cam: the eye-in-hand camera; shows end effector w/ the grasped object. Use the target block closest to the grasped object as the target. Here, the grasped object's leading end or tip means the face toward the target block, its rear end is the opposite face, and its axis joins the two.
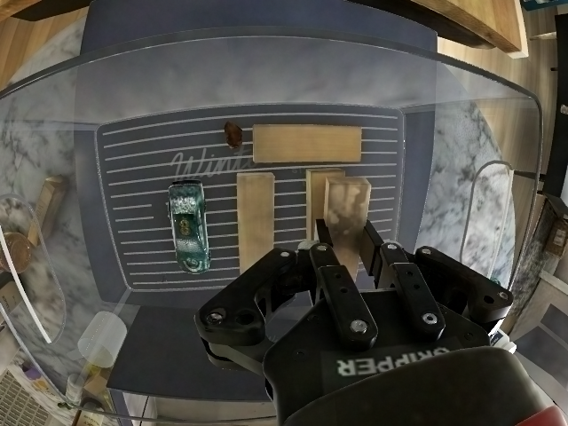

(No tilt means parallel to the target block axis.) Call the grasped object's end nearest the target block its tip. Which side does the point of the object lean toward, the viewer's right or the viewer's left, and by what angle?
The viewer's right, 10°

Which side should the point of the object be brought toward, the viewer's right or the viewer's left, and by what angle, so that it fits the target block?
The viewer's left, 10°

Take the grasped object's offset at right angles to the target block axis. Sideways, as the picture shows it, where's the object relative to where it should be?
Too far right

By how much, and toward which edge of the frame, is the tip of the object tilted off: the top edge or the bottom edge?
8° toward the top edge
